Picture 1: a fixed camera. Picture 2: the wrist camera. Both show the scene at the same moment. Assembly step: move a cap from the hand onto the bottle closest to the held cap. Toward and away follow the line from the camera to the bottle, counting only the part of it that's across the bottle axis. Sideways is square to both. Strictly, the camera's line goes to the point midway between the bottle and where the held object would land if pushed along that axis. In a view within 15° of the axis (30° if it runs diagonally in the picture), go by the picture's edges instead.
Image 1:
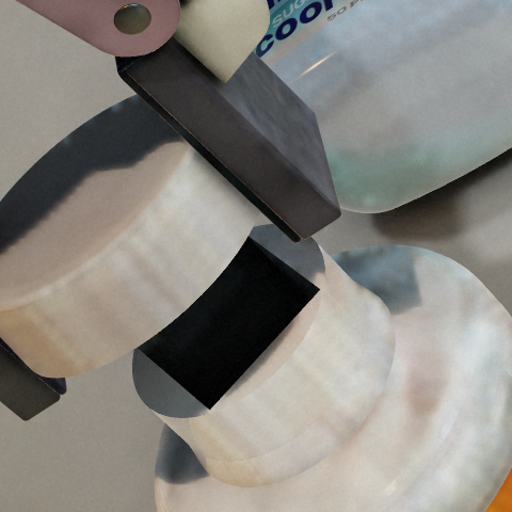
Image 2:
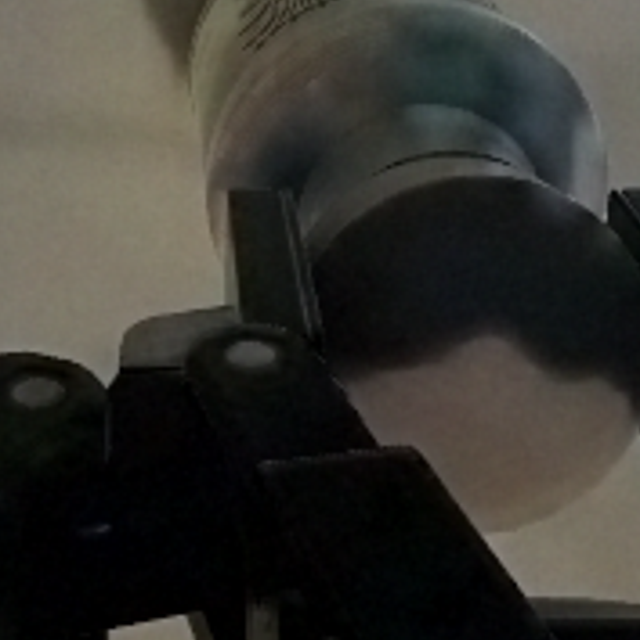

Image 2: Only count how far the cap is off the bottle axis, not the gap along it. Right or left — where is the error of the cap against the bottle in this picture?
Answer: Left

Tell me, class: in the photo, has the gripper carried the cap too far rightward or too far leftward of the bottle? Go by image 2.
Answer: It has carried it too far leftward.

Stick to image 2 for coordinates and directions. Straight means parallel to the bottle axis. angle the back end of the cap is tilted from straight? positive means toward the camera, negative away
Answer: +10.9°

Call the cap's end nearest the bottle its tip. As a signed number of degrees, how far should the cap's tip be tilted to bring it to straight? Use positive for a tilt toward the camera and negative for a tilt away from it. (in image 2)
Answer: +10.9°

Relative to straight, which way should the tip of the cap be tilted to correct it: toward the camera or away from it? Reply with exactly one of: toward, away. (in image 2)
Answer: toward
